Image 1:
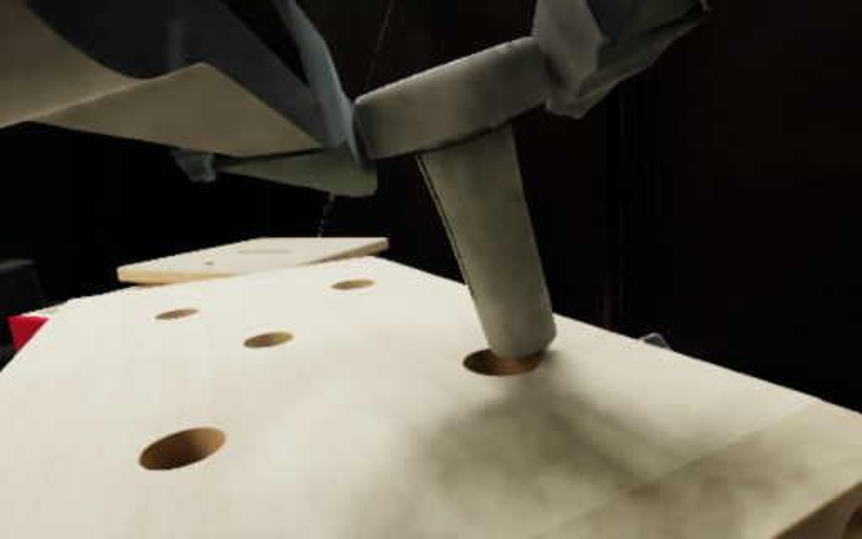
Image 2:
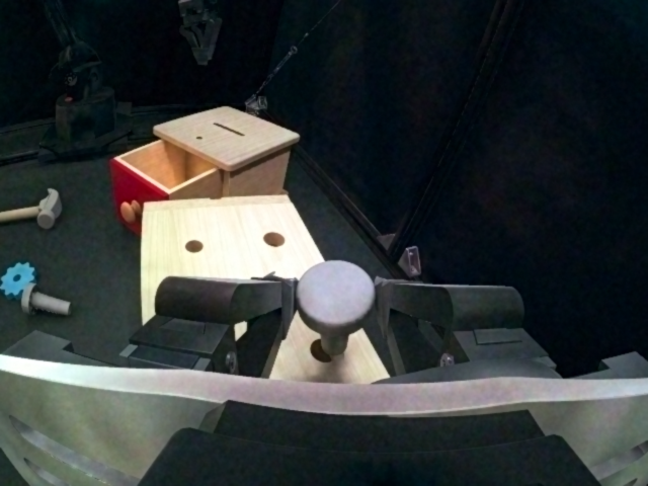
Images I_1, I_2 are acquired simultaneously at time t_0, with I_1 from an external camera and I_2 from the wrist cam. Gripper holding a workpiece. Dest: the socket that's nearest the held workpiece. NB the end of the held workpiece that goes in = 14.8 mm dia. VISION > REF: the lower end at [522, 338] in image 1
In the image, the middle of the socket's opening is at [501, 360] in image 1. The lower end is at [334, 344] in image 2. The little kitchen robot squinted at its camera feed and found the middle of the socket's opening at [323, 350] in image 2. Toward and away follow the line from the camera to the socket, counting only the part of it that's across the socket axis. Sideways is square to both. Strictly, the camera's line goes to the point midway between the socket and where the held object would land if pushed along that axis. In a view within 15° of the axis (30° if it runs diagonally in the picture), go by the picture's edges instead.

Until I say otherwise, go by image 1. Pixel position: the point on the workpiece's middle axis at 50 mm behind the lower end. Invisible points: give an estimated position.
[450, 98]

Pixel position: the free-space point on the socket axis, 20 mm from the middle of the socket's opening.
[497, 264]

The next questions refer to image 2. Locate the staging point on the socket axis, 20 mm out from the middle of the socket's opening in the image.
[333, 331]

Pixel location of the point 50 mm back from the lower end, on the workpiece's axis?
[335, 296]

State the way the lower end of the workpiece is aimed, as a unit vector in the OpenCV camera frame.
[0.02, 0.68, 0.74]

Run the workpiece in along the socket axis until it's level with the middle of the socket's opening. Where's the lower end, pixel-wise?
[332, 347]

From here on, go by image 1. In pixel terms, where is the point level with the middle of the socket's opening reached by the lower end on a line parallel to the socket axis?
[523, 353]

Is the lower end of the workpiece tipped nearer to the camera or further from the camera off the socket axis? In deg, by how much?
further, 11°

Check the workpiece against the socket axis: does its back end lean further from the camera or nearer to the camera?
nearer

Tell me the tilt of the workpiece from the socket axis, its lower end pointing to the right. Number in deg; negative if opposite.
+13

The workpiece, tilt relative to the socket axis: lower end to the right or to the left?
right

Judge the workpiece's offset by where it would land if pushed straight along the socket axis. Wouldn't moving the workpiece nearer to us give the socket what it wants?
Yes

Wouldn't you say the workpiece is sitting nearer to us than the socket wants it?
No
